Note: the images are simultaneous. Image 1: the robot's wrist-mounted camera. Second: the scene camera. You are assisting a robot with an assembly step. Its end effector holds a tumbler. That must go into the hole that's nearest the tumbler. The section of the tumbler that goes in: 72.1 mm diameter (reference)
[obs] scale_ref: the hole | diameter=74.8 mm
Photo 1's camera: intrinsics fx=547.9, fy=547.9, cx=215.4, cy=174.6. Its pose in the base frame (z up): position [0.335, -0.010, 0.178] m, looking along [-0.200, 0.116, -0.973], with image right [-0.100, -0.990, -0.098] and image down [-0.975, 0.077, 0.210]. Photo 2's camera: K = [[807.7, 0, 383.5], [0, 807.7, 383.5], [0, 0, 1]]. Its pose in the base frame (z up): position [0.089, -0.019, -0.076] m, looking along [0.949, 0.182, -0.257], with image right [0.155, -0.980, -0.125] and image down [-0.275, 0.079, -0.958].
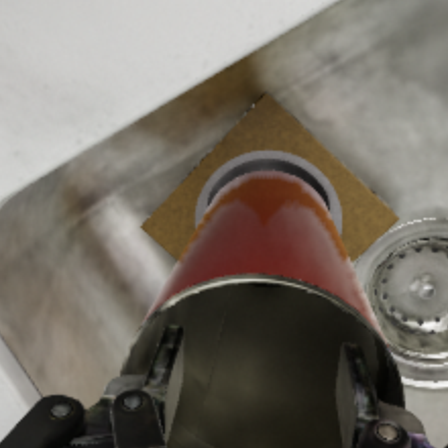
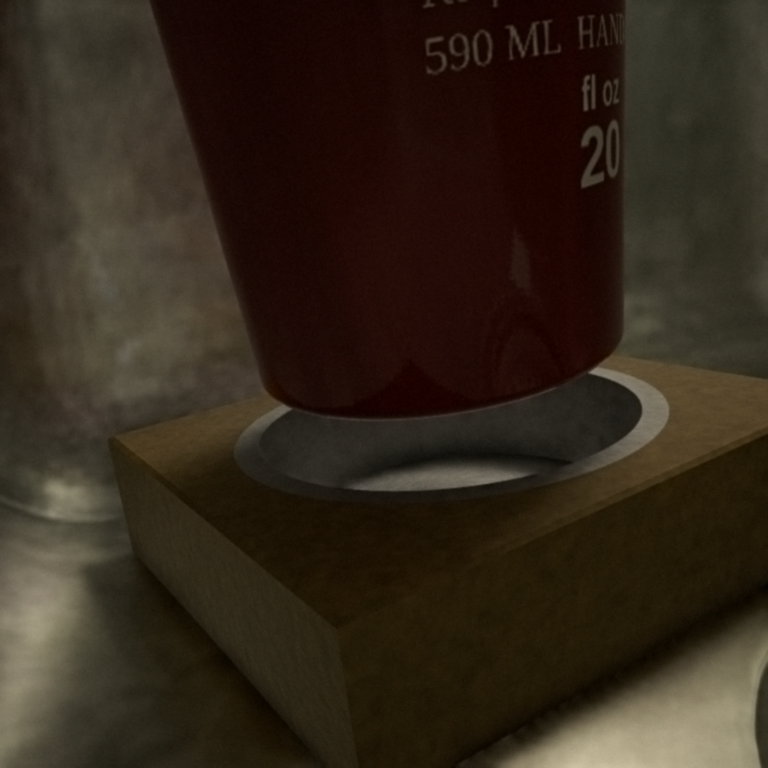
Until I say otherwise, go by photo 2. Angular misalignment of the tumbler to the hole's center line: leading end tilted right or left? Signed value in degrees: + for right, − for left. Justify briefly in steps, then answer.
Leading end at [439, 353]
50 mm back along its center line: [400, 83]
If it were straight, that would be at [409, 83]
The difference has a component of 8.6 px left
At about 5.66 px/mm, that's 8.6 / 5.66 = 1.5 mm
Its rear end leans asin(1.5 / 50) = 2° that way, so its leading end points right
So: 2
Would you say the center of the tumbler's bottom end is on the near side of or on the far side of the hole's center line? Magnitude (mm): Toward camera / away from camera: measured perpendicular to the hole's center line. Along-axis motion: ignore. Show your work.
Photo 2: leading end at [439, 353], hole at [445, 415]
Photo 1: leading end at [267, 229], hole at [267, 222]
Let g be the gap along the axis, d the offset away from photo 2's camera, and s the offset to the right in photo 2
s ≈ 0.1 mm
In photo 2 it looks 12.1 mm out along the axis: 0.95 g + 0.3 d = 12.1
In photo 1 it looks 3.9 mm out along the axis: 0.29 g - 0.93 d - 0.2 s = 3.9
Solving: g = 12.8 mm, d = -0.2 mm
So: 0.2 mm to the near side
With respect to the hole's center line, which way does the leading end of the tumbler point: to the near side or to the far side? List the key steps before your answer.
Leading end at [439, 353]
50 mm back along its center line: [400, 83]
If it were straight, that would be at [409, 83]
The difference has a component of 2.0 px to the near side
At about 0.54 px/mm, that's 2.0 / 0.54 = 3.7 mm
Its rear end leans asin(3.7 / 50) = 4° that way, so its leading end points to the far side
So: Far side
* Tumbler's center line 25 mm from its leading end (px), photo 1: [266, 248]
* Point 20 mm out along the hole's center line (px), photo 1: [267, 233]
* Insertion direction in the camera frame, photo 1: [0.10, -0.21, 0.97]
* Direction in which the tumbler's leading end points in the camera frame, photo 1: [0.11, -0.29, 0.95]
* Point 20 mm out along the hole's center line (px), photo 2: [434, 317]
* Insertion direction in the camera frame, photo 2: [0.12, 0.96, 0.26]
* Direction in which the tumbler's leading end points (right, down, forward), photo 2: [0.16, 0.93, 0.33]
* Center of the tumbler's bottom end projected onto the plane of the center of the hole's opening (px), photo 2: [446, 415]
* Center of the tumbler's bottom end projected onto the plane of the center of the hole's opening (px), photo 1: [267, 223]
